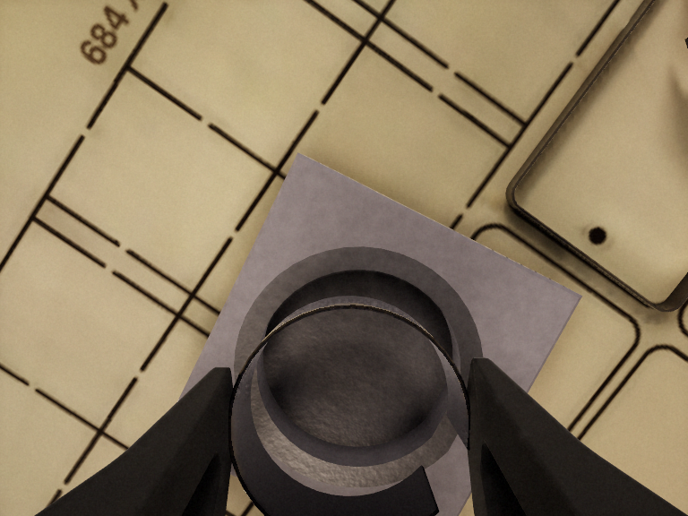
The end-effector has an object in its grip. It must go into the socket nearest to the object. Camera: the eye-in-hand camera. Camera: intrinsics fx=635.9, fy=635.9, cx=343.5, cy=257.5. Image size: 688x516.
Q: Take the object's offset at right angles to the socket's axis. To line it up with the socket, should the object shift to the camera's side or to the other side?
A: the camera's side

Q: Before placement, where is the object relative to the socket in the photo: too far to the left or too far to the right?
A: It's too far to the left.

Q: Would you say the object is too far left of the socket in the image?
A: Yes

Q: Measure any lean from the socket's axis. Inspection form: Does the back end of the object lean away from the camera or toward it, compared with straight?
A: The back end leans 7.2° toward the camera.

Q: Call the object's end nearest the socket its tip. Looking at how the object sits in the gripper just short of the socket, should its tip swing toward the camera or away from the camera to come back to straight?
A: Its tip should swing 7.2° toward the camera.

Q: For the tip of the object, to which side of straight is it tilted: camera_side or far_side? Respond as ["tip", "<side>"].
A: ["tip", "far_side"]
